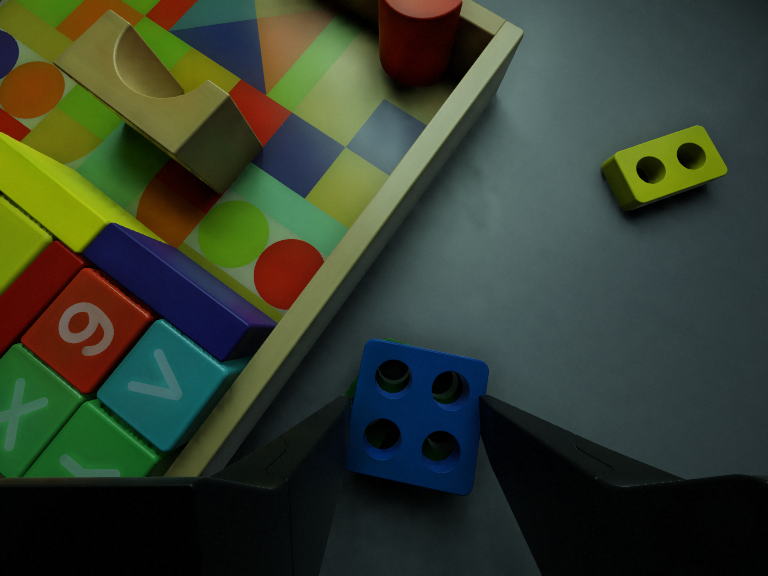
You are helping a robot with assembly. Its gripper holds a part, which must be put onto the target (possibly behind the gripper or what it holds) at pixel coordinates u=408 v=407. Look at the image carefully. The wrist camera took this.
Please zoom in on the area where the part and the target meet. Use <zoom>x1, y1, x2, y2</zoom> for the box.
<zoom>240, 210, 550, 520</zoom>
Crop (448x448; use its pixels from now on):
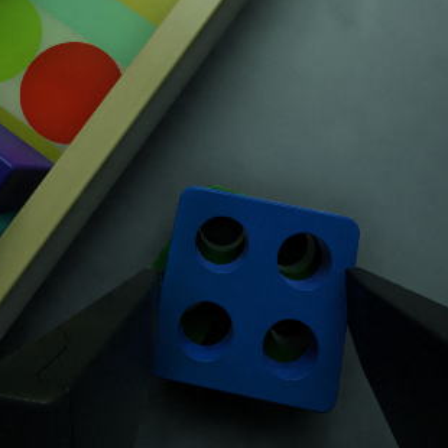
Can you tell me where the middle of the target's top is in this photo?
x=243, y=285
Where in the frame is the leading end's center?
x=251, y=286
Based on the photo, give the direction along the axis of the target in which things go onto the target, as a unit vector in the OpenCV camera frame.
[0.00, 0.15, 0.99]
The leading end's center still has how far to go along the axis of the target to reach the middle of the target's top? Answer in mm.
Can't tell exactly when looking along the axis: about 0 to 10 mm. A look from the side would help.
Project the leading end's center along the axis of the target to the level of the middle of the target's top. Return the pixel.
x=250, y=282
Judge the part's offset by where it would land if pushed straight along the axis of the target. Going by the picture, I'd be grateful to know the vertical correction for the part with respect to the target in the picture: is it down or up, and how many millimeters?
Down, 0.7 mm
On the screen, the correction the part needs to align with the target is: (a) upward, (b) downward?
(b) downward
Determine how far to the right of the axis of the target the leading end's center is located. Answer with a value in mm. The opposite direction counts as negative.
2.0
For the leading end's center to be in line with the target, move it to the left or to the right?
left
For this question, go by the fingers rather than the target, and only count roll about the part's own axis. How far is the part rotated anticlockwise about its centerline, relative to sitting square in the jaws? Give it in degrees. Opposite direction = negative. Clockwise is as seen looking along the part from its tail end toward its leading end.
-11.7
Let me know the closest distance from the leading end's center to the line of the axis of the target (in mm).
2.1
